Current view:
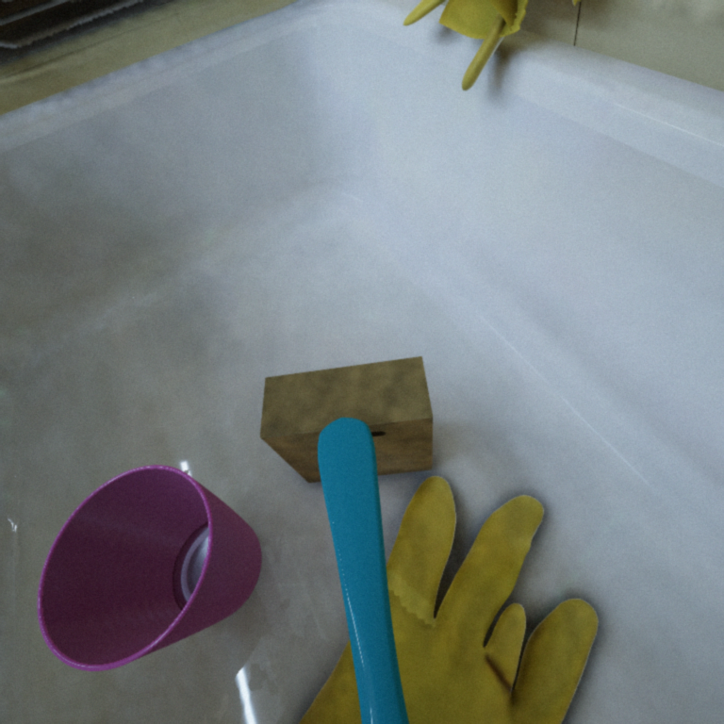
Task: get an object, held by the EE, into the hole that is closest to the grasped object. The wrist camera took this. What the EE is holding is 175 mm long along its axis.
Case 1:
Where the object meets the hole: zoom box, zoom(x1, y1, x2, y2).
zoom(120, 330, 440, 650)
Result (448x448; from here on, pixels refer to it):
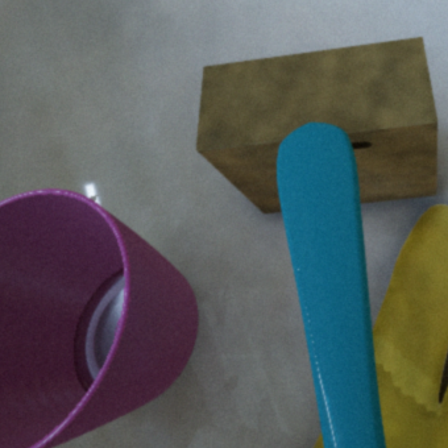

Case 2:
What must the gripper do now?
Swing the object's tail end 5° left and 13° away from the camera, pivoting on its leading end. Shift the object 8.3 mm right and 22.7 mm away from the camera. Then slide it straight in.

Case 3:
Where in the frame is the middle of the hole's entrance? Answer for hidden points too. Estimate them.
(337, 147)

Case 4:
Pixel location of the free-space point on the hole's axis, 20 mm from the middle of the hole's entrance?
(340, 204)

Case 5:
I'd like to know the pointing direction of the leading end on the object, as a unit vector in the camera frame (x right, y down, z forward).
[-0.15, -0.68, 0.72]

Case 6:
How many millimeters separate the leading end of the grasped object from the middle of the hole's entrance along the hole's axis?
1.7 mm

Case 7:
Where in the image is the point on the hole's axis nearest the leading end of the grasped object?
(337, 152)
